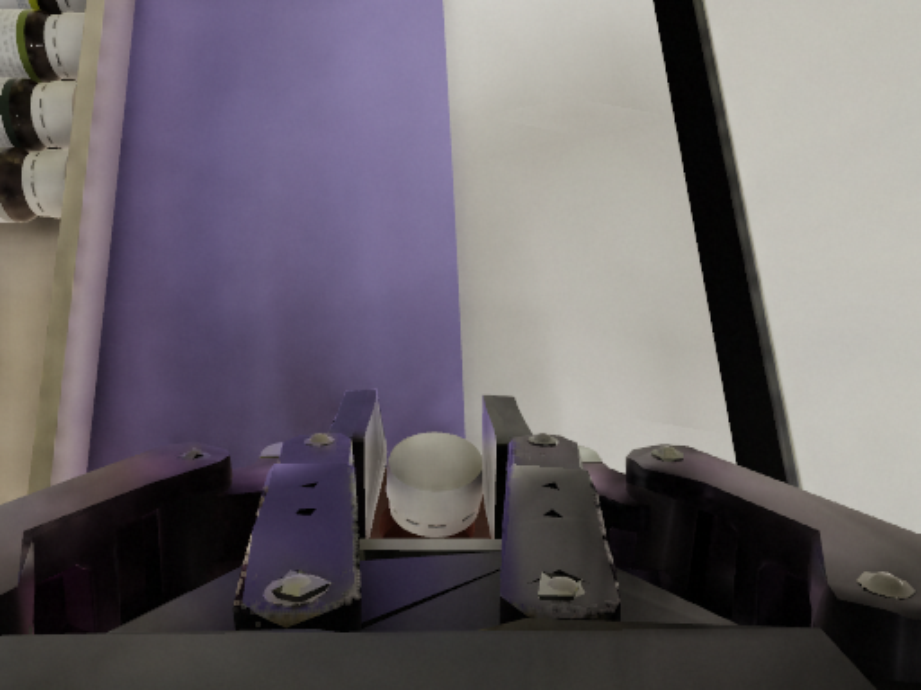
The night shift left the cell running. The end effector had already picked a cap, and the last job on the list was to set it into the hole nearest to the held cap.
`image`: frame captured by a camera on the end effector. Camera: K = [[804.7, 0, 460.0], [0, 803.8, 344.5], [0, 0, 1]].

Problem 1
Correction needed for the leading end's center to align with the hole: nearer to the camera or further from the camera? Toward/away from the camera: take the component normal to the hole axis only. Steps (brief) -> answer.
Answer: Leading end at (434, 505), hole at (427, 524)
Gap along the axis ≈ 9.2 mm
Pushed straight in, it lands at (433, 534)
Its miss has a component of 10.2 px nearer to the camera
Scale that way ≈ 3.03 px/mm
Offset = 10.2 / 3.03 = 3.4 mm
Final answer: further
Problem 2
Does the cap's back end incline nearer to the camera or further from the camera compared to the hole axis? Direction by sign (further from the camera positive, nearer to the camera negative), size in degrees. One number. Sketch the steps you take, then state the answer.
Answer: If it were straight, the cap would be seen about 47° from end-on
It's seen about 48° from end-on
Its back end leans 48 - 47 = 1° further from the camera, so its leading end points nearer to the camera
Final answer: 1
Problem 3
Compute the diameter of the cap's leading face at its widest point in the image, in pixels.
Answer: 89 px
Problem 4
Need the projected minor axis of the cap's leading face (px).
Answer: 60 px
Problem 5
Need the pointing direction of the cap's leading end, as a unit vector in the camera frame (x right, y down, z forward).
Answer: [-0.04, 0.86, 0.51]
